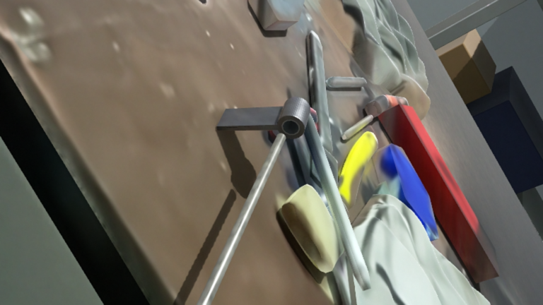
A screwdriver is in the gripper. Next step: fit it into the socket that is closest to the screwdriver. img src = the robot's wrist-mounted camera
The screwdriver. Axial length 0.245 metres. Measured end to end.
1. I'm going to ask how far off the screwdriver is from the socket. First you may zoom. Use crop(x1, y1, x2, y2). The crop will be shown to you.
crop(230, 100, 330, 200)
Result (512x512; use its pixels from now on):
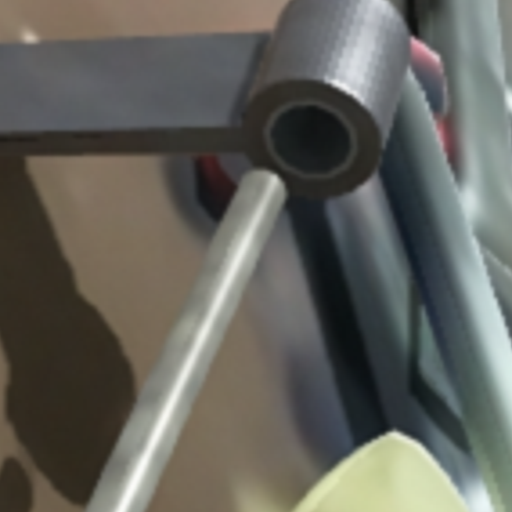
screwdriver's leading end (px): (262, 189)
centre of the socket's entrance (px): (310, 139)
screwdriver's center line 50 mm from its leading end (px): (126, 486)
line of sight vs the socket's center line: 36°
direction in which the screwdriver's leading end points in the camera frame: [0.27, -0.57, 0.78]
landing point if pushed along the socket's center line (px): (278, 145)
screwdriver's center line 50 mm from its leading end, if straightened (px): (156, 496)

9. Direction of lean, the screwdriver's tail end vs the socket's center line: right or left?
left

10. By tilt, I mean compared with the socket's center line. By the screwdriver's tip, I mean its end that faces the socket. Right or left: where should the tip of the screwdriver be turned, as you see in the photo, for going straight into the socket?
left

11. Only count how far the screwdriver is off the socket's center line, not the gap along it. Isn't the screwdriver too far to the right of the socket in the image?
No

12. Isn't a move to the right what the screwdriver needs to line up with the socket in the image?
Yes

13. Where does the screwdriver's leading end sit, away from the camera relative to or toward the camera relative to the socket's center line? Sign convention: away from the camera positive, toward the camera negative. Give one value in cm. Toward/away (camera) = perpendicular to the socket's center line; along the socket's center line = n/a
+0.2

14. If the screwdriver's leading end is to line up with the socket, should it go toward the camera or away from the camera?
toward
